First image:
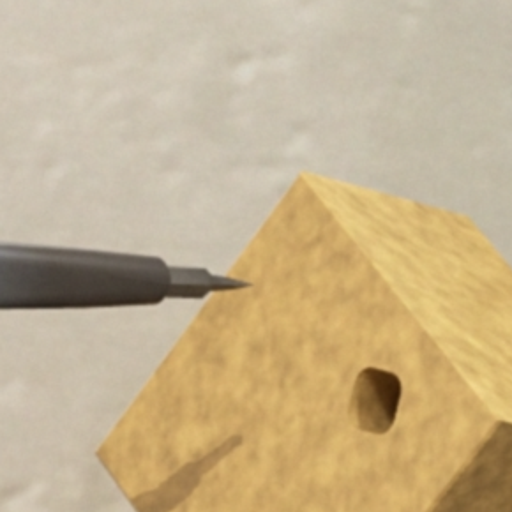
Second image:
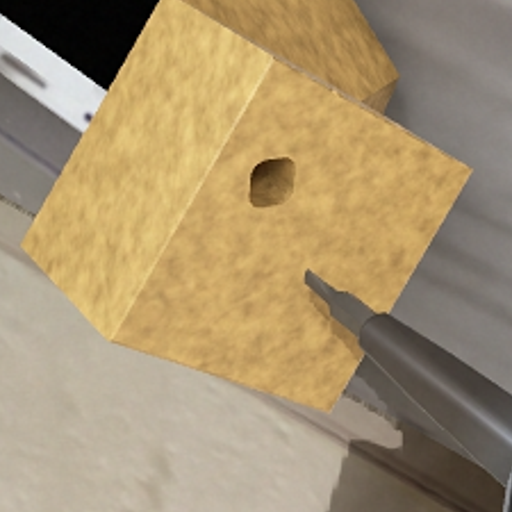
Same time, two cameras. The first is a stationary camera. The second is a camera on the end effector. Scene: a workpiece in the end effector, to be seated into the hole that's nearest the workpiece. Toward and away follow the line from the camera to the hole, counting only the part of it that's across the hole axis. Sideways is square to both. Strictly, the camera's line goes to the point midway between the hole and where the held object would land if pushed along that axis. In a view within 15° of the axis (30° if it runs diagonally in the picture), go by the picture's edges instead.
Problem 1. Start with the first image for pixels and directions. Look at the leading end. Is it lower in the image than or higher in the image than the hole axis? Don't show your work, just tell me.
higher
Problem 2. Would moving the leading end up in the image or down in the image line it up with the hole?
down
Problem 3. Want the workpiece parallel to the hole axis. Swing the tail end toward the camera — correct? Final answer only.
yes
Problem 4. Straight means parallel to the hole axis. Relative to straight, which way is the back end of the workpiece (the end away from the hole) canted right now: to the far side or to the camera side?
Far side
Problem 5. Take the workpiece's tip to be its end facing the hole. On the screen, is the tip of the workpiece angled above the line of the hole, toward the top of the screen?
Yes
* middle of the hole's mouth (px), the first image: [374, 400]
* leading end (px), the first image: [248, 284]
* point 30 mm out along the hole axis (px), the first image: [223, 368]
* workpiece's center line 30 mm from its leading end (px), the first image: [57, 276]
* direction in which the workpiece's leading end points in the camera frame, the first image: [0.76, 0.00, 0.64]
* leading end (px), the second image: [305, 275]
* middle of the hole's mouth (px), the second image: [272, 182]
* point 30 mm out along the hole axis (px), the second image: [377, 260]
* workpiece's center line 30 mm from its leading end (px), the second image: [451, 392]
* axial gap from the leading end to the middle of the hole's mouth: 28 mm
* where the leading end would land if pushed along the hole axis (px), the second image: [211, 199]
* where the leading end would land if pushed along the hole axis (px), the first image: [388, 317]
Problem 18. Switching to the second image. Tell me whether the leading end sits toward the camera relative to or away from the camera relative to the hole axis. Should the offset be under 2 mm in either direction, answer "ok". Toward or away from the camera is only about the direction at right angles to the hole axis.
toward
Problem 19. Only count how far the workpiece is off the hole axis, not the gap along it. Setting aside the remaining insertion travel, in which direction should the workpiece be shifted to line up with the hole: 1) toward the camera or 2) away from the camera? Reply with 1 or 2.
2
